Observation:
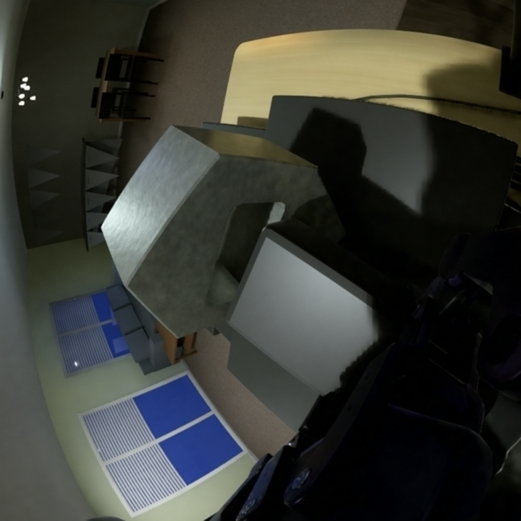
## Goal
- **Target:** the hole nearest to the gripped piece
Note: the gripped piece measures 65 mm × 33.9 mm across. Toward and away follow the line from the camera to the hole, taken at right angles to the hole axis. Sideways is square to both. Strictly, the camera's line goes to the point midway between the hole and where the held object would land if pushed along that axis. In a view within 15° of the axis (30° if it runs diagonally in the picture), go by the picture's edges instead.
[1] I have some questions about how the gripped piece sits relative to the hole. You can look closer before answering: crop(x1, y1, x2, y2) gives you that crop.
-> crop(150, 130, 470, 450)
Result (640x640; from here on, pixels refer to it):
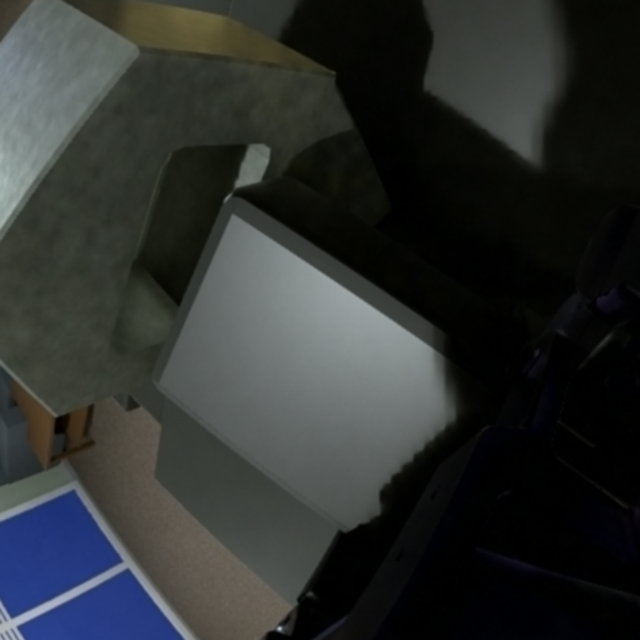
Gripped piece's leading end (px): [212, 277]
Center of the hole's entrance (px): [185, 257]
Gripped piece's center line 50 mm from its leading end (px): [363, 386]
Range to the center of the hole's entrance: 13.5 cm
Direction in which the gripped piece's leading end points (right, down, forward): [-0.77, -0.54, 0.33]
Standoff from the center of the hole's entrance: 4.4 mm
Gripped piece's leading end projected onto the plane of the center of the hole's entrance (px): [202, 267]
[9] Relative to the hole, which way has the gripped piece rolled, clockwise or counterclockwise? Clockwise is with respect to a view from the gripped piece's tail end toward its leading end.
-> Clockwise
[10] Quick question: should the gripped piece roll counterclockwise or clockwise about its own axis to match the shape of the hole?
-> Counterclockwise
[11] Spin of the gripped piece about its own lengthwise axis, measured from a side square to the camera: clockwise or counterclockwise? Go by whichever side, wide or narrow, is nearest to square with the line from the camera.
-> Counterclockwise
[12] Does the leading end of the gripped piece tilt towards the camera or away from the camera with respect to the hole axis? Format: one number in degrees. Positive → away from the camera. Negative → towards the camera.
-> -10
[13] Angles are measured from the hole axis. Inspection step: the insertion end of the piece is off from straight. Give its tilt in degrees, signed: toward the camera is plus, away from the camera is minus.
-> 10°
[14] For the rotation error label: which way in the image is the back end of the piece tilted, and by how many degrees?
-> Right, 9°
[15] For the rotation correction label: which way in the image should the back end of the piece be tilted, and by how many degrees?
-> Left, 9°
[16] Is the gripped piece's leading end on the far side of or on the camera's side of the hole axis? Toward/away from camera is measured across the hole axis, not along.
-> Far side
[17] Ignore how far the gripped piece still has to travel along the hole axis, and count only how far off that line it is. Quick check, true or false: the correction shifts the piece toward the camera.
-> True
